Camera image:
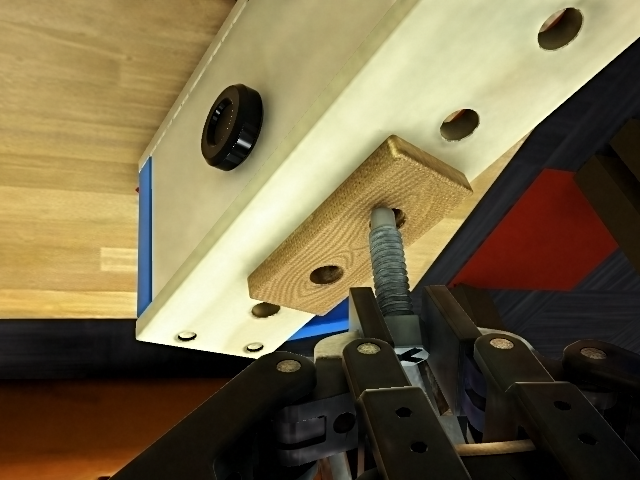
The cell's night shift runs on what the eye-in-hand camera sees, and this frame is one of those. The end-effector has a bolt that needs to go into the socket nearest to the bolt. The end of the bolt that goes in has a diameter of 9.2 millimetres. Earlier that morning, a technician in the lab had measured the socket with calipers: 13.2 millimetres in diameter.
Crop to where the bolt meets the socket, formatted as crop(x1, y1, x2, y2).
crop(300, 140, 450, 290)
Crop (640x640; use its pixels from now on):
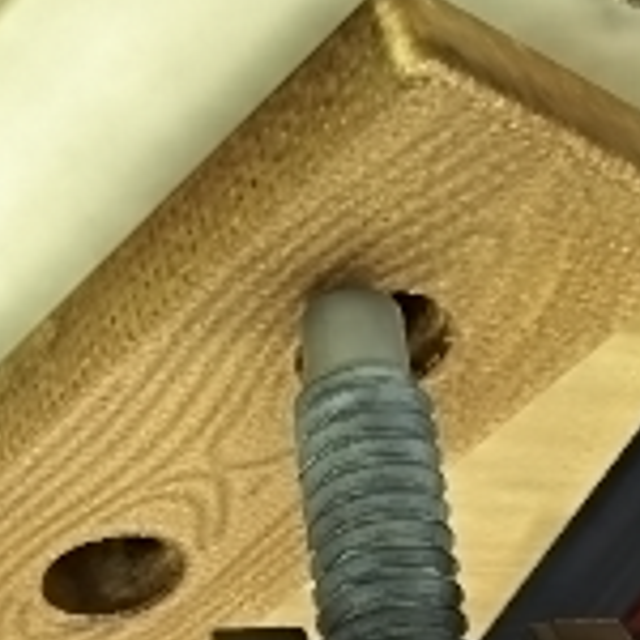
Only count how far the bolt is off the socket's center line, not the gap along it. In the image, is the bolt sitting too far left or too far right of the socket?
Left
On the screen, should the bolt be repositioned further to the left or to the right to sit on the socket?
It should be repositioned further to the right.
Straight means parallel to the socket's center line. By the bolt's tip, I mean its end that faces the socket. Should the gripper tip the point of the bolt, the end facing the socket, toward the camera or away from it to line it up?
Away from it
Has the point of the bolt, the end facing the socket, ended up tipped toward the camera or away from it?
Toward the camera
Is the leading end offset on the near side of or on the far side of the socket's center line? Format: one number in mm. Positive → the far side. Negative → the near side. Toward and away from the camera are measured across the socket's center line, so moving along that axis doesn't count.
-9.3
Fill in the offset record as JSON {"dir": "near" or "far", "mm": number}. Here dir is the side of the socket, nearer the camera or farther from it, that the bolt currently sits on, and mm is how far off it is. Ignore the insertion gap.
{"dir": "near", "mm": 9.3}
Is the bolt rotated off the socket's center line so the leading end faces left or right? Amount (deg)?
Right, 10 degrees
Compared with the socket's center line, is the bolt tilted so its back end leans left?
Yes
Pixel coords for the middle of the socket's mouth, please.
(374, 347)
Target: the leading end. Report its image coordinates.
(349, 313)
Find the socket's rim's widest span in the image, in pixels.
154 px
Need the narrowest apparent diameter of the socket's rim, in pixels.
93 px
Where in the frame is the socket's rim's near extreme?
(358, 302)
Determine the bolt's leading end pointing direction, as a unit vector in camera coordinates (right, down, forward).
[-0.05, -0.85, 0.53]
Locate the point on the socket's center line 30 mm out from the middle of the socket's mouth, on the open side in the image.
(478, 637)
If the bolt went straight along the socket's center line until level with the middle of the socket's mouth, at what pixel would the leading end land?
(339, 287)
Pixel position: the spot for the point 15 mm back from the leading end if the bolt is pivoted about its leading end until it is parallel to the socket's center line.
(399, 456)
